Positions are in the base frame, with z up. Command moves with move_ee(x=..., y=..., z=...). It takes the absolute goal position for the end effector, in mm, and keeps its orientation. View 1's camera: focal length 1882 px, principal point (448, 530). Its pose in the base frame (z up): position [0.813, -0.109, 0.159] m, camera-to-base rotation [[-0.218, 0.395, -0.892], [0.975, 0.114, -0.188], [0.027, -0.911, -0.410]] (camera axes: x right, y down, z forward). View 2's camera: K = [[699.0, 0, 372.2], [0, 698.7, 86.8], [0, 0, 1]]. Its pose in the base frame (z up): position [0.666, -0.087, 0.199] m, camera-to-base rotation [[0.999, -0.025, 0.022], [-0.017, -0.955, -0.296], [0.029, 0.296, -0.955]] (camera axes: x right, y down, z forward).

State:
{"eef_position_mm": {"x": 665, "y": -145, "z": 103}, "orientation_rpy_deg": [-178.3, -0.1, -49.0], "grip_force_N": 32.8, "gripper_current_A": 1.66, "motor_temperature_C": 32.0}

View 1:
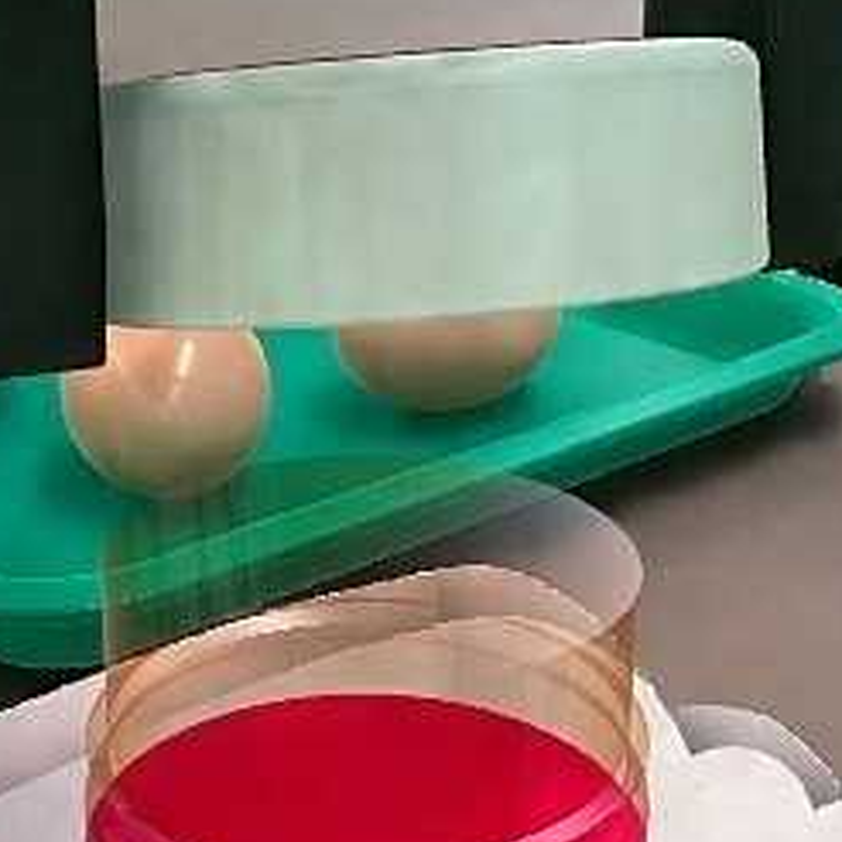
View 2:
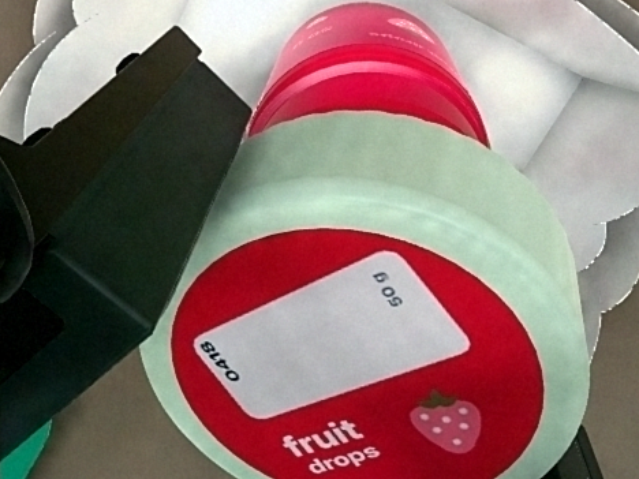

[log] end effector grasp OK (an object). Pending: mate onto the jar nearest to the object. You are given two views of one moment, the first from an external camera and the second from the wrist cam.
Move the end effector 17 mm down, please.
move_ee(x=665, y=-145, z=86)
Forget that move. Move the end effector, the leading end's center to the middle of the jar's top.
move_ee(x=665, y=-149, z=78)
